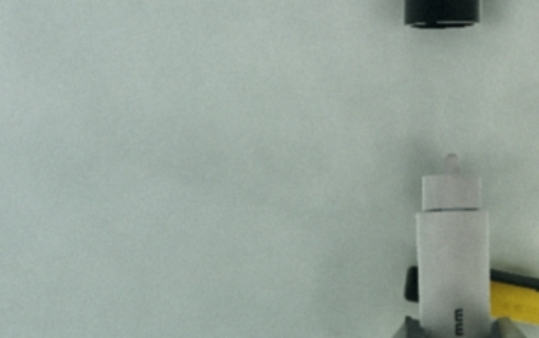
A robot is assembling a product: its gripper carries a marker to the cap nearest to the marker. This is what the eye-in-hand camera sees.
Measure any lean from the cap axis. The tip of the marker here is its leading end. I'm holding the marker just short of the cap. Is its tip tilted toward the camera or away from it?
Away from the camera.
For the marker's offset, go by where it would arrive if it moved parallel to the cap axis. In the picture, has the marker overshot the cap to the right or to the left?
It has overshot to the right.
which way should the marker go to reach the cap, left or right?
left
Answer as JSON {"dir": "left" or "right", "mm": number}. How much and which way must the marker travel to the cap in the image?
{"dir": "left", "mm": 1.5}
